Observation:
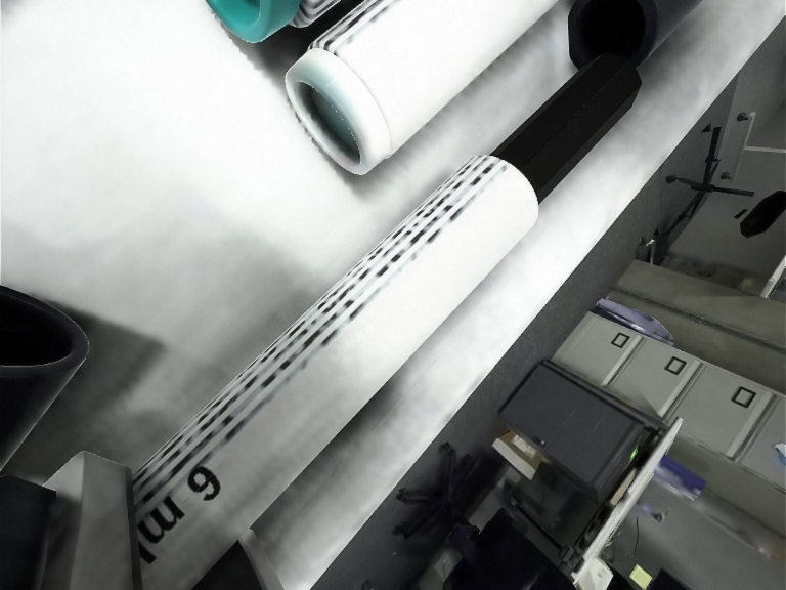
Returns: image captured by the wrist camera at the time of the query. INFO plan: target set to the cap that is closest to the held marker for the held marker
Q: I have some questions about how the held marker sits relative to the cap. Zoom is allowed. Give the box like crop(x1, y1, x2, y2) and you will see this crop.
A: crop(430, 0, 750, 320)
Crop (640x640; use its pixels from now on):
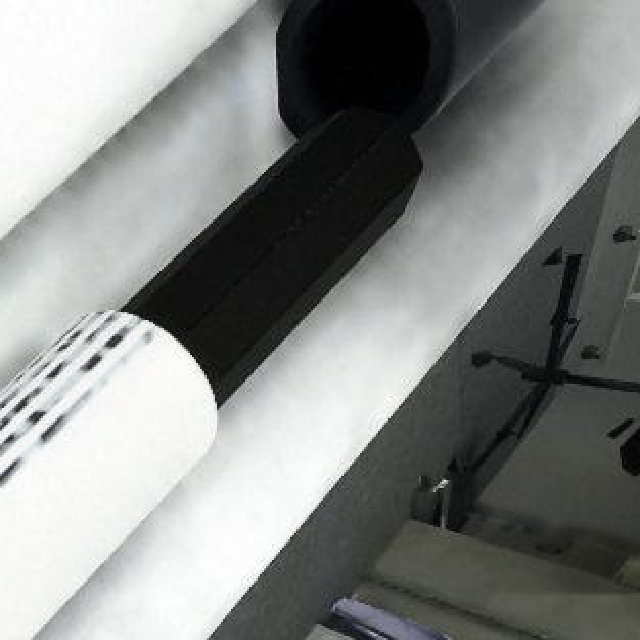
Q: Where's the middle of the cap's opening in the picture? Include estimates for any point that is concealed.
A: (356, 65)
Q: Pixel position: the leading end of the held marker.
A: (353, 173)
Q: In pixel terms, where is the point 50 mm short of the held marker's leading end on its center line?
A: (58, 467)
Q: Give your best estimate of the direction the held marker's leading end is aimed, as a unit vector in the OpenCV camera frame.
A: [0.69, -0.68, 0.23]
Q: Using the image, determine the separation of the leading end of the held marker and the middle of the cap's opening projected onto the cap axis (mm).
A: 8.4 mm
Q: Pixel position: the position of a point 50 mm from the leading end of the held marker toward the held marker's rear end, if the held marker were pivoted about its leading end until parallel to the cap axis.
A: (49, 466)
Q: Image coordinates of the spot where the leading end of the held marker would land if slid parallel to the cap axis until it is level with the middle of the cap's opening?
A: (397, 132)
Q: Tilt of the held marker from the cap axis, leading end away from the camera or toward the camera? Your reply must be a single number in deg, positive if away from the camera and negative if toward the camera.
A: 1
